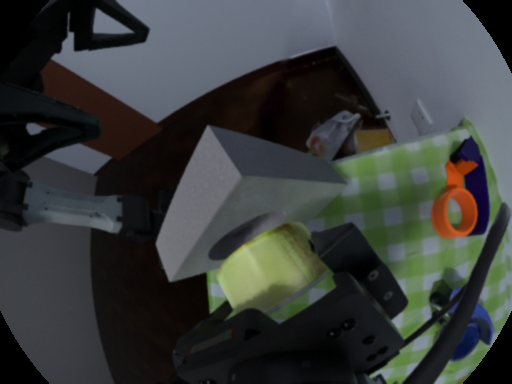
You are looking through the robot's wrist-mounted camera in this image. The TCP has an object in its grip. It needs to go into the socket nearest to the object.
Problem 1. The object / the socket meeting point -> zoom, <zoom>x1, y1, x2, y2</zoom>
<zoom>150, 100, 370, 320</zoom>
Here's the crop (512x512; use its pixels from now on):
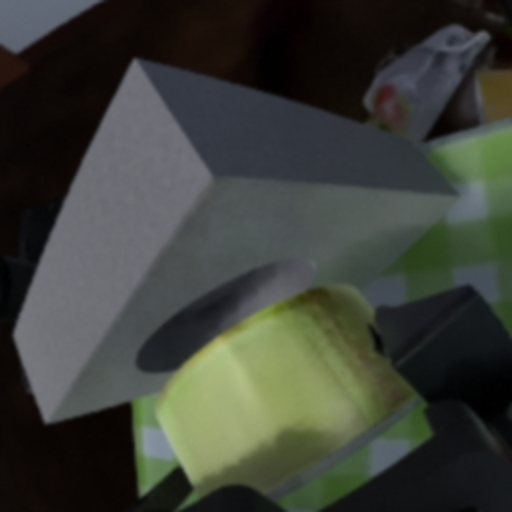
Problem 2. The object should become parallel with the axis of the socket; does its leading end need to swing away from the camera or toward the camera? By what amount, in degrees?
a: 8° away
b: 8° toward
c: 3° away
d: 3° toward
b
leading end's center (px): x=263, y=362
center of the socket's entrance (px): x=229, y=321
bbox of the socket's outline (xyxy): [135, 257, 315, 373]
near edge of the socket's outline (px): x=210, y=291
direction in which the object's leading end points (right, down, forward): [-0.49, -0.66, 0.57]
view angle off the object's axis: 72°
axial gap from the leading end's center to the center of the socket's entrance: 26.1 mm
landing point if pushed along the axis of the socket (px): x=227, y=303
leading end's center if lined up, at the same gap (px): x=261, y=374
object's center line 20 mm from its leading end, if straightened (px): x=293, y=410
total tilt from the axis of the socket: 8°
